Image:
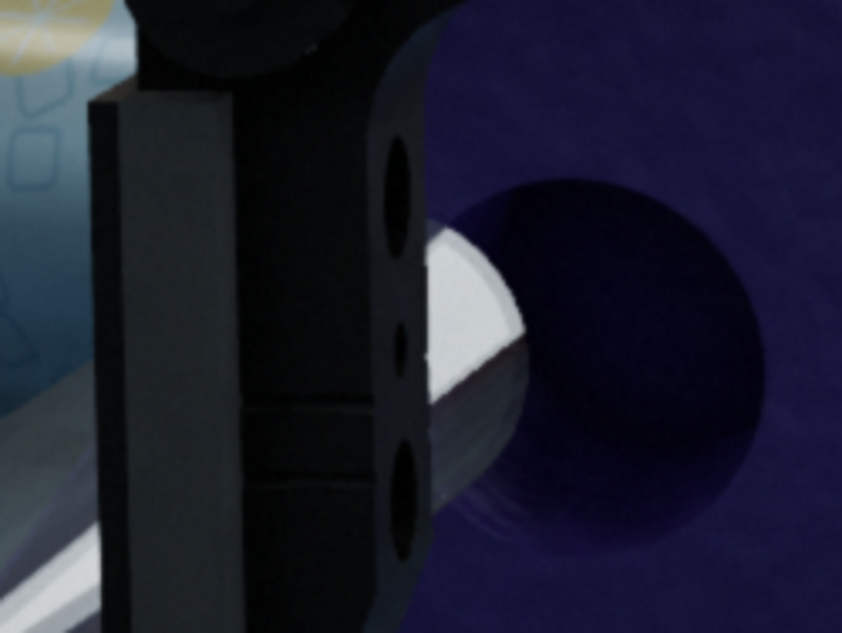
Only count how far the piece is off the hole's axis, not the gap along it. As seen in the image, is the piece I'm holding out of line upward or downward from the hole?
upward

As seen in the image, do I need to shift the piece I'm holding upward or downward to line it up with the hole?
downward

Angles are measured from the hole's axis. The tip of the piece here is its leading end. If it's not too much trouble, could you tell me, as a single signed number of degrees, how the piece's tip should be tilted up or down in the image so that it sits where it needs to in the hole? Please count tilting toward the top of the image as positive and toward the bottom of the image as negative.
+2°

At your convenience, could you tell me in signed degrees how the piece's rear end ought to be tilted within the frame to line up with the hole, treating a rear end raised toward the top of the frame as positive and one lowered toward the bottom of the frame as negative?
-2°

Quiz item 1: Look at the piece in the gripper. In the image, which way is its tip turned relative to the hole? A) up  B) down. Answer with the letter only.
B

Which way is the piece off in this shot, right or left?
It's off to the left.

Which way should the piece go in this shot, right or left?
It should go right.

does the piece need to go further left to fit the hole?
no
